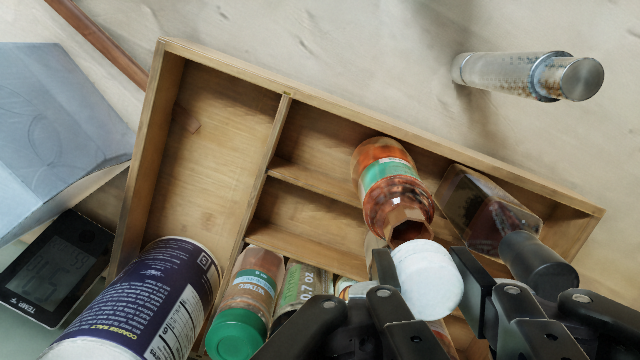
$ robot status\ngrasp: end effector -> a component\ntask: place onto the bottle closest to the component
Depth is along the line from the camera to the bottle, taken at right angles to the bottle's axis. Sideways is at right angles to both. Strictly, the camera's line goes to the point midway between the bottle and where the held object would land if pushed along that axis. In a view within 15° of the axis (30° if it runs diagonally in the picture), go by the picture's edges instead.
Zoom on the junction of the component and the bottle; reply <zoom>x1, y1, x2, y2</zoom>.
<zoom>350, 160, 490, 300</zoom>
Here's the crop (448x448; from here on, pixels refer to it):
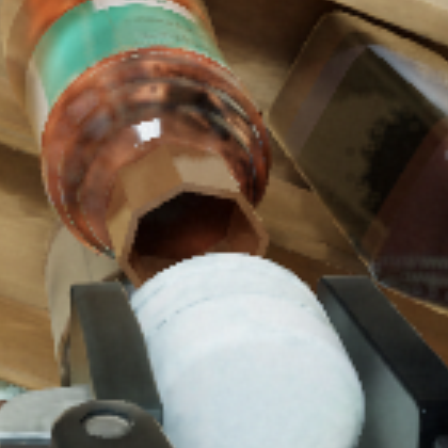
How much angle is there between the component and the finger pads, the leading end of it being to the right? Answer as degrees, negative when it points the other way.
0
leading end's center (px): [219, 345]
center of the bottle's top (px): [193, 250]
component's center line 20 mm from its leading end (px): [255, 430]
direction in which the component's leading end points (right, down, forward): [0.03, -0.30, 0.95]
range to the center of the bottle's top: 20.1 cm
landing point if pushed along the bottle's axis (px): [182, 255]
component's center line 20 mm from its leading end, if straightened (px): [255, 432]
